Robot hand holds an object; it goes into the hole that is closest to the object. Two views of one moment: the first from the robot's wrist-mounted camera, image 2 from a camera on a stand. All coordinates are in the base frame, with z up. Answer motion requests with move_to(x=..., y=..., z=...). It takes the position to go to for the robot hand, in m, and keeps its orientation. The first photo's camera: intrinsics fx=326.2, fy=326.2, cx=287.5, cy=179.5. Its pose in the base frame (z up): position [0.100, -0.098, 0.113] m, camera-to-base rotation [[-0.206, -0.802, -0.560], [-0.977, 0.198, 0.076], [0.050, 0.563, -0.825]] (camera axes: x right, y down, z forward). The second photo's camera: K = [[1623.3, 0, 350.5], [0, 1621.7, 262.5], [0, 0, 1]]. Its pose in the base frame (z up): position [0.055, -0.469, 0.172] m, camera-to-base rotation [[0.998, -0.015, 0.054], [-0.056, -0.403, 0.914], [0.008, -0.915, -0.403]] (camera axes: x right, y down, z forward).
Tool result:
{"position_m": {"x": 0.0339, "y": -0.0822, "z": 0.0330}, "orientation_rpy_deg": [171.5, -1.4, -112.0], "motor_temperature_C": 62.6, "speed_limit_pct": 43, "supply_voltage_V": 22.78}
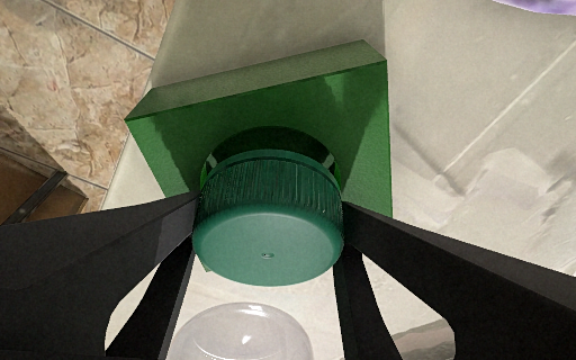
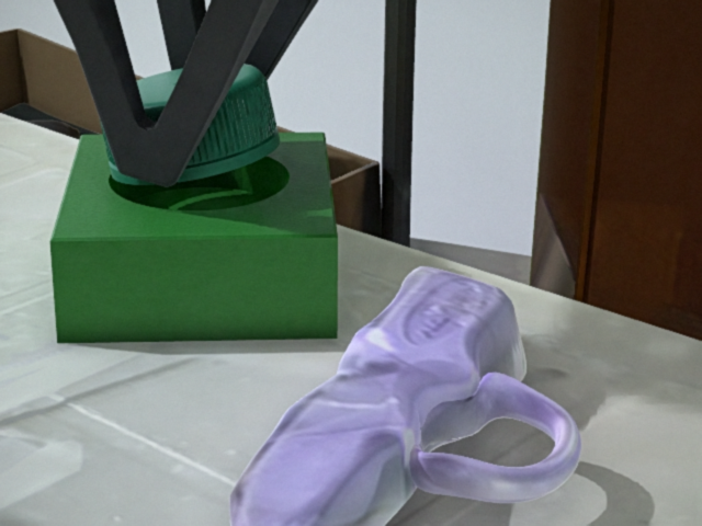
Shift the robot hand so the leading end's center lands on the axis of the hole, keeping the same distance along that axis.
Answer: move_to(x=0.0346, y=-0.0824, z=0.0330)
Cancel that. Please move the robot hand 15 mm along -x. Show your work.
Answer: Now at {"x": 0.0339, "y": -0.0822, "z": 0.0330}
Move by {"x": -0.0150, "y": 0.0000, "z": 0.0000}
x: 0.0339 - 0.0150 = 0.0189
y: -0.0822 + 0.0000 = -0.0822
z: 0.0330 + 0.0000 = 0.0330
Answer: move_to(x=0.0189, y=-0.0822, z=0.0330)
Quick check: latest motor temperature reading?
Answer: 62.6 C
